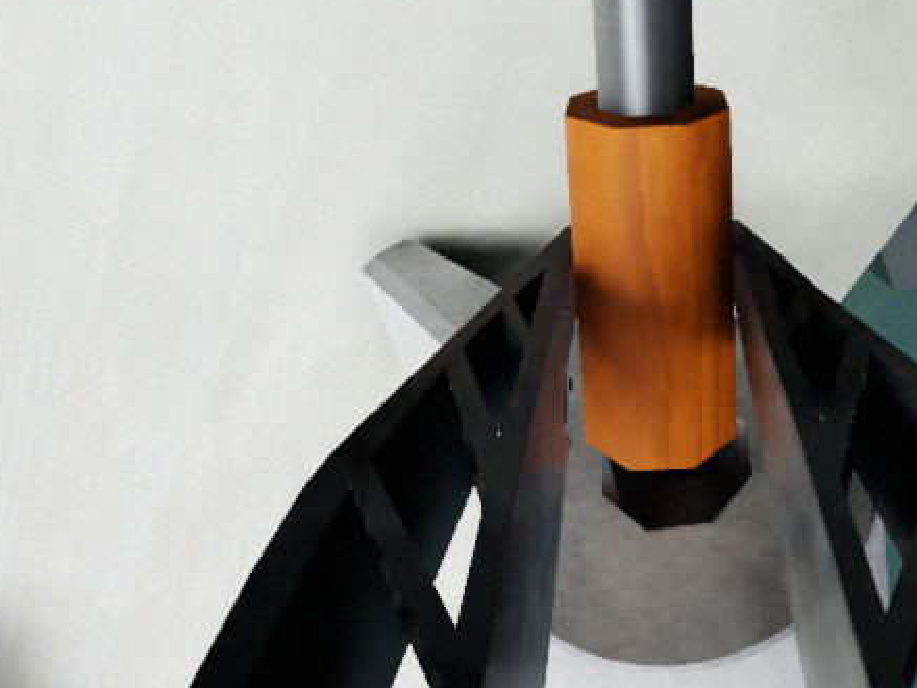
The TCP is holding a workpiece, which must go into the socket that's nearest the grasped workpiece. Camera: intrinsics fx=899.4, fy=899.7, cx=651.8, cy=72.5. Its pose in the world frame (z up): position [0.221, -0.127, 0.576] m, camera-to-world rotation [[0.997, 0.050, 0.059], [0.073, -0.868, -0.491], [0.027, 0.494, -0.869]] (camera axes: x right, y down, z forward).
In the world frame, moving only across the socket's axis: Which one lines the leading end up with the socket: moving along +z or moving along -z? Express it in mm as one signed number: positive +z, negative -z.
-6.5

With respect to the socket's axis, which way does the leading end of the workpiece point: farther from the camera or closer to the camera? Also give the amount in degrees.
closer, 14°

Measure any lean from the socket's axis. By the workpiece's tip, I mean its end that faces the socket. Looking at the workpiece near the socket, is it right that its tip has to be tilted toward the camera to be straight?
No

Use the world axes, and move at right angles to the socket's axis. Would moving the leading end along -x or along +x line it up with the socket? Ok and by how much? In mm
-x, 0.3 mm

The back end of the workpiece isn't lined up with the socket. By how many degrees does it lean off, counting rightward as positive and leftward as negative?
+10°

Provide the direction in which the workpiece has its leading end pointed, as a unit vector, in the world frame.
[0.10, -0.96, 0.26]

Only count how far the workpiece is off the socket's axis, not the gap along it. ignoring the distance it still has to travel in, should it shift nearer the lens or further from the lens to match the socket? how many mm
further from the lens, 6.5 mm

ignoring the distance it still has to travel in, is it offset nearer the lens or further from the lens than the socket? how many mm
nearer the lens, 6.5 mm

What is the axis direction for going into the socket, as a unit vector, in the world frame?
[0.24, -0.97, 0.00]

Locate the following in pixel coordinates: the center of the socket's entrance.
(675,457)

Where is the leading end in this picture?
(660,421)

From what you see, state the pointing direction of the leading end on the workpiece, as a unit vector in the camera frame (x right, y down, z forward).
[0.04, 0.97, 0.25]

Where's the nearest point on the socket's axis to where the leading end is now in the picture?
(656,377)

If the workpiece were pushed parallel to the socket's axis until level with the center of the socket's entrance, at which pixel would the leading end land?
(680,502)
